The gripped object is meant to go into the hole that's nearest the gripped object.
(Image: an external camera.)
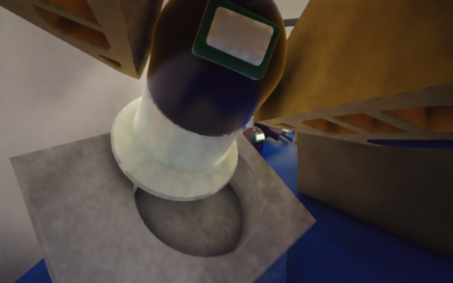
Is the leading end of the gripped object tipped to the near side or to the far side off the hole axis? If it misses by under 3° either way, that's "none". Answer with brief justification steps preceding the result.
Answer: If it were straight, the gripped object would be seen about 41° from end-on
It's seen about 37° from end-on
Its tail end leans 41 - 37 = 4° to the near side, so its leading end points to the far side
Final answer: Far side

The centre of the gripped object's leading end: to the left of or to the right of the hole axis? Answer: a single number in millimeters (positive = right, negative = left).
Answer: -15.3

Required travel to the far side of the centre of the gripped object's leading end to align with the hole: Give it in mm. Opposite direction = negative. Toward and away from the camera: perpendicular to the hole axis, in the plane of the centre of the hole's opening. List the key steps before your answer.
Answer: Leading end at (179, 142), hole at (203, 186)
Gap along the axis ≈ 4.4 mm
Pushed straight in, it lands at (177, 148)
Its miss has a component of 24.7 px to the far side
Scale that way ≈ 2.09 px/mm
Offset = 24.7 / 2.09 = 11.8 mm
Final answer: -11.8

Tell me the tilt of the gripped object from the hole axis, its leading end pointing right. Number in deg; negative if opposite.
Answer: -4

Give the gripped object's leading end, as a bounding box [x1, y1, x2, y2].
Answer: [110, 95, 236, 202]

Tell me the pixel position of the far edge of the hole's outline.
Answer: (219, 142)

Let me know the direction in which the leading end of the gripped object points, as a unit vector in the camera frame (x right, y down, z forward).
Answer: [-0.39, 0.55, 0.74]
